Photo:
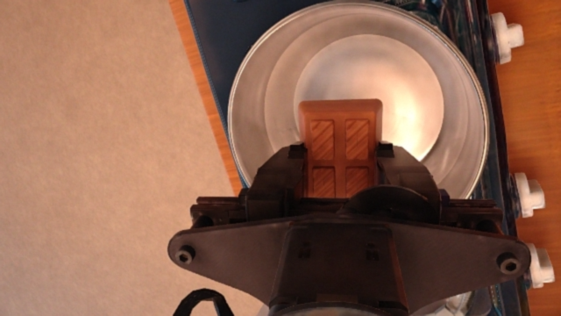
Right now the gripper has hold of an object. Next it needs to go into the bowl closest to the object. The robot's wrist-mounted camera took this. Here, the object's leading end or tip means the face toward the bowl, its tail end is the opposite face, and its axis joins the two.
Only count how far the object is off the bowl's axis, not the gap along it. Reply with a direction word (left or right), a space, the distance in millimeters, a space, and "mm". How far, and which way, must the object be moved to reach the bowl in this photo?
left 0.9 mm
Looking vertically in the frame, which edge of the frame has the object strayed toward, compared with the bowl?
The bottom edge
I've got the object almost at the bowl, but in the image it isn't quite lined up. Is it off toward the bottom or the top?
bottom
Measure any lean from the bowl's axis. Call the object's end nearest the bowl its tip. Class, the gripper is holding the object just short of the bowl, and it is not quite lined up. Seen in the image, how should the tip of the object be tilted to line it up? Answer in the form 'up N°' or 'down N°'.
down 2°
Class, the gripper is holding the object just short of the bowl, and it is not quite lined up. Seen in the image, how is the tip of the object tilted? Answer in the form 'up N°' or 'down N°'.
up 2°
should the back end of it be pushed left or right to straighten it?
left
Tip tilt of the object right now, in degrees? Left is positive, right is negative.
+13°
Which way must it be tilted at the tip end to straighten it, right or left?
right
